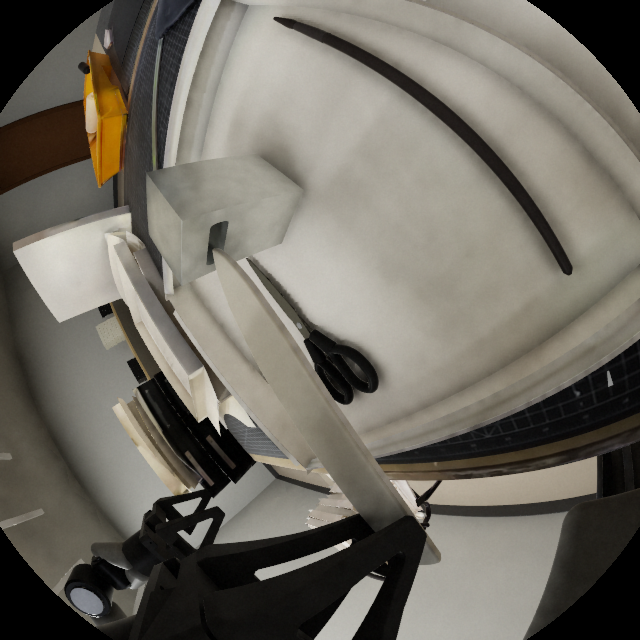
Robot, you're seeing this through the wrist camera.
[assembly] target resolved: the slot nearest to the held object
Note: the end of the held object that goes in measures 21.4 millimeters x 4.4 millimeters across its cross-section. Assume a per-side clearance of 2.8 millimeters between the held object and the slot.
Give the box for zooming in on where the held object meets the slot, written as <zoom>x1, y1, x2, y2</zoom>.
<zoom>130, 200, 350, 420</zoom>
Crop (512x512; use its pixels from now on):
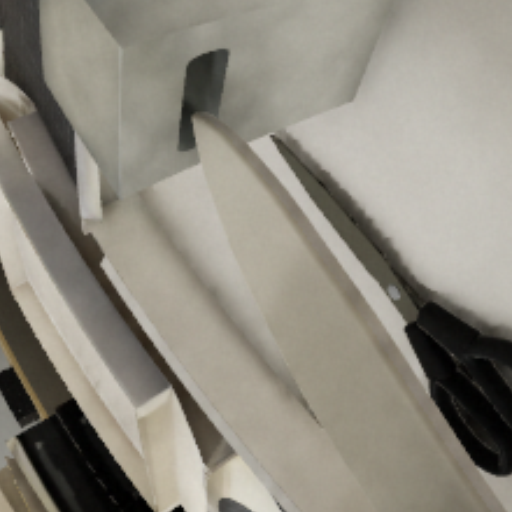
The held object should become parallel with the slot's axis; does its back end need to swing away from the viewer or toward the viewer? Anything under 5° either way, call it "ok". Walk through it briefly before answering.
If it were straight, the held object would be seen about 54° from end-on
It's seen about 53° from end-on
Its back end leans 54 - 53 = 1° toward the viewer, so its leading end points away from the viewer
=> ok
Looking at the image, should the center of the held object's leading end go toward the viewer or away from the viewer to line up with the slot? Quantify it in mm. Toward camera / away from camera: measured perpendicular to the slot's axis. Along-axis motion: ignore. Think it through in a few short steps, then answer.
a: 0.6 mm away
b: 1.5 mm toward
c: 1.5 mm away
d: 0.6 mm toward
Leading end at (199, 112), slot at (201, 102)
Gap along the axis ≈ 0.4 mm
Pushed straight in, it lands at (197, 111)
Its miss has a component of 4.1 px away from the viewer
Scale that way ≈ 2.76 px/mm
Offset = 4.1 / 2.76 = 1.5 mm
=> b
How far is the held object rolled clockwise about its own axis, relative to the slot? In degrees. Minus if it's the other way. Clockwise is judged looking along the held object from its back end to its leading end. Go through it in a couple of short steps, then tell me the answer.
Across its leading end, its midline runs from (190, 113) to (207, 112)
Matched to the slot, that would run from (189, 115) to (208, 110)
So it's rolled about 15° clockwise
=> 15
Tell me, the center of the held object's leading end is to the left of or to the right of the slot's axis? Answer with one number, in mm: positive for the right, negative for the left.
-1.8
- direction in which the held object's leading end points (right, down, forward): [-0.54, -0.81, 0.21]
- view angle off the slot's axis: 53°
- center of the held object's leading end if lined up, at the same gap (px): (202, 104)
